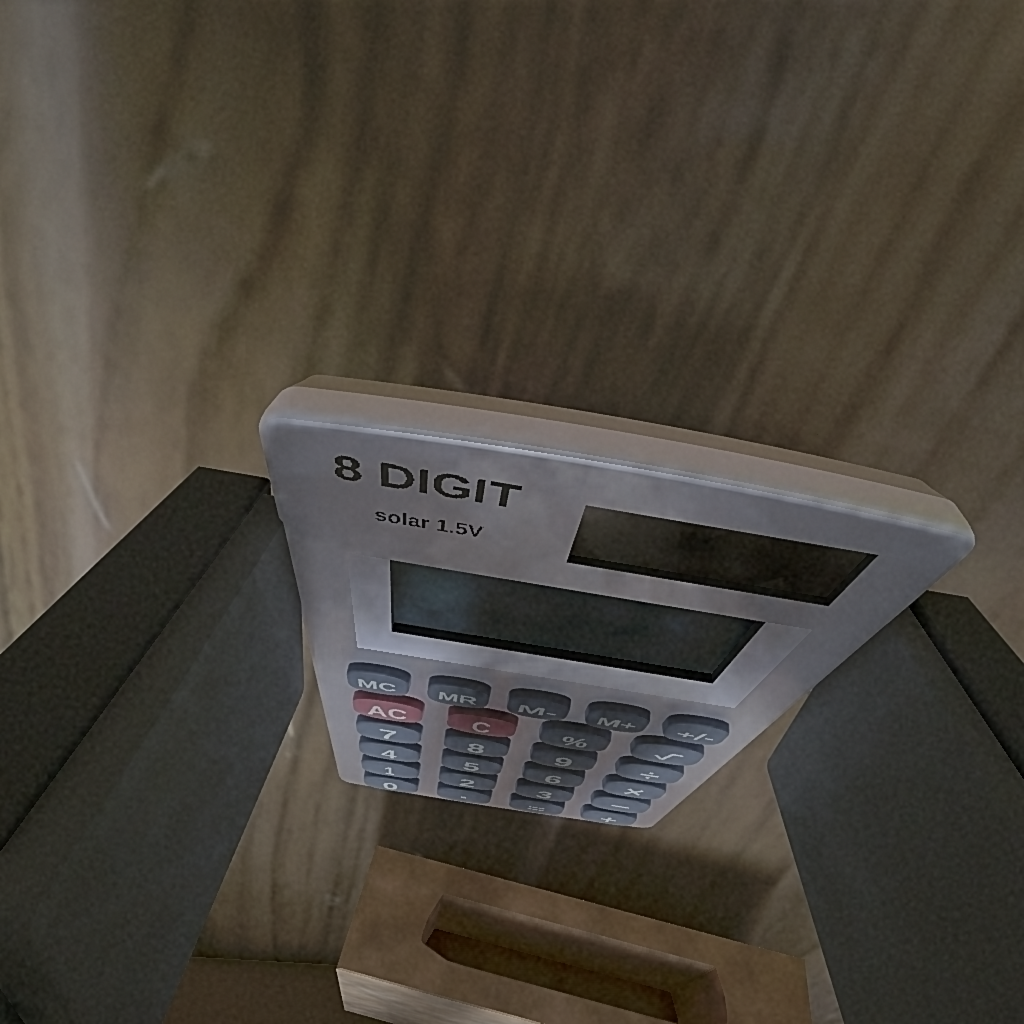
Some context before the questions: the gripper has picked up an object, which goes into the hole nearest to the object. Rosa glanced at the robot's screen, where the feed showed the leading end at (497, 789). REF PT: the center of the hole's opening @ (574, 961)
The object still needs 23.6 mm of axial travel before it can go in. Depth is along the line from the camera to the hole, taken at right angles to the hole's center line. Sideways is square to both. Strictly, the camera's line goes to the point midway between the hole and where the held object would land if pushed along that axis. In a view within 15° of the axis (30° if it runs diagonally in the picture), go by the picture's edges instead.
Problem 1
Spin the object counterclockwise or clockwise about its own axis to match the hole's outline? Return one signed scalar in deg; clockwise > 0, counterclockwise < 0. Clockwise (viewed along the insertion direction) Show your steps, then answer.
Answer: Across its leading end, its midline runs from (351, 767) to (640, 811)
Matched to the hole, that would run from (356, 752) to (640, 827)
So it's rolled about 6° counterclockwise
Answer: 6
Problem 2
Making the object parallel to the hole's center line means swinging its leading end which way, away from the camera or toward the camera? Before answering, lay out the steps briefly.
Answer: If it were straight, the object would be seen about 23° from end-on
It's seen about 17° from end-on
Its tail end leans 23 - 17 = 6° toward the camera, so its leading end points away from the camera
Answer: toward
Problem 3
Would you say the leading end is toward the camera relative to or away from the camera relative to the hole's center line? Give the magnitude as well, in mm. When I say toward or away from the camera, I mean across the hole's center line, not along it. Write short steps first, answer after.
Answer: Leading end at (497, 789), hole at (574, 961)
Gap along the axis ≈ 23.6 mm
Pushed straight in, it lands at (482, 836)
Its miss has a component of 42.9 px away from the camera
Scale that way ≈ 5.48 px/mm
Offset = 42.9 / 5.48 = 7.8 mm
Answer: 7.8 mm away
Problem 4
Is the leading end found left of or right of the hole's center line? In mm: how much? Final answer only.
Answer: 26.2 mm left
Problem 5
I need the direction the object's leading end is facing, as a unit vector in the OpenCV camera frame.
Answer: [-0.13, 0.63, 0.76]
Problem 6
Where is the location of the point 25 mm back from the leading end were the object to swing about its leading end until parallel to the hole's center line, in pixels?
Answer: (518, 722)
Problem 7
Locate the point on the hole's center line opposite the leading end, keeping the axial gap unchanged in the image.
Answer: (606, 928)
